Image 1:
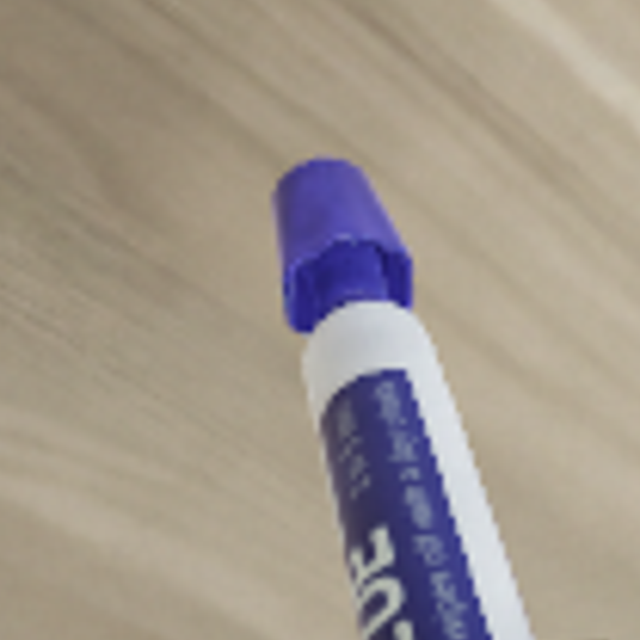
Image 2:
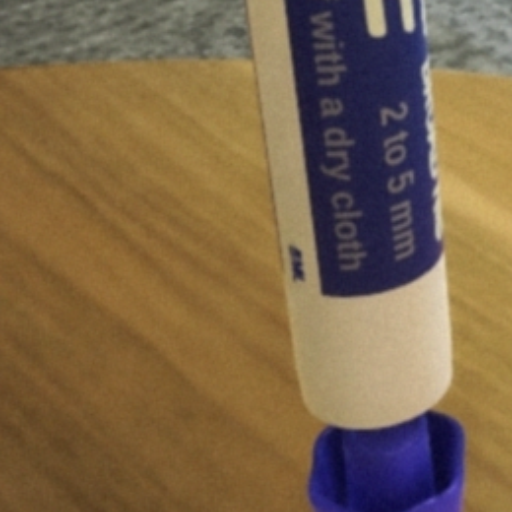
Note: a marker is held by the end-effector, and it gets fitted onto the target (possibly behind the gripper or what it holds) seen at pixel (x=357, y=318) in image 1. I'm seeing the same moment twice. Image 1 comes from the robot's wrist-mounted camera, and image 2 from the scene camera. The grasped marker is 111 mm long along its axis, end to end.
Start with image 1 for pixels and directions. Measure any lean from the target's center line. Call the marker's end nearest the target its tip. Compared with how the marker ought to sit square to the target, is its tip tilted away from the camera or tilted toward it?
Away from the camera
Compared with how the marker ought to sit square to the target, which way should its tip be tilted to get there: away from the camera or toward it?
Toward it
